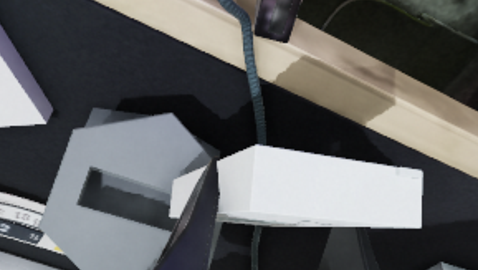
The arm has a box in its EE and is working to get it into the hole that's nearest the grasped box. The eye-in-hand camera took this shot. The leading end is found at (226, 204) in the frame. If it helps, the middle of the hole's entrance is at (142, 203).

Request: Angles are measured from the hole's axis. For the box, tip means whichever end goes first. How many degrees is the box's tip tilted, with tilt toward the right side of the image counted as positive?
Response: -4.2°
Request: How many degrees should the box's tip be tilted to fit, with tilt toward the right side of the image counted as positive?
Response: 4.2°
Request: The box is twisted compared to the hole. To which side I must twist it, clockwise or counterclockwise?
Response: Clockwise
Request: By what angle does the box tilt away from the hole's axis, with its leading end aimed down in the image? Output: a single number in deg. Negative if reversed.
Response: 1.7
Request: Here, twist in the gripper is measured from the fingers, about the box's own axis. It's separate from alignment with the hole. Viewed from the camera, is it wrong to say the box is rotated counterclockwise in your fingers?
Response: No
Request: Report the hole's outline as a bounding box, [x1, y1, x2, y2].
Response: [76, 165, 204, 238]
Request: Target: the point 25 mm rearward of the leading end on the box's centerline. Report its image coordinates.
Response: (248, 201)
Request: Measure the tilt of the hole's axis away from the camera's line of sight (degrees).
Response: 4.7
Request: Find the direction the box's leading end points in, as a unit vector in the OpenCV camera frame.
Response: [-0.35, 0.11, 0.93]
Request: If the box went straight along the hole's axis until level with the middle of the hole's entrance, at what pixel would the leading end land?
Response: (223, 204)
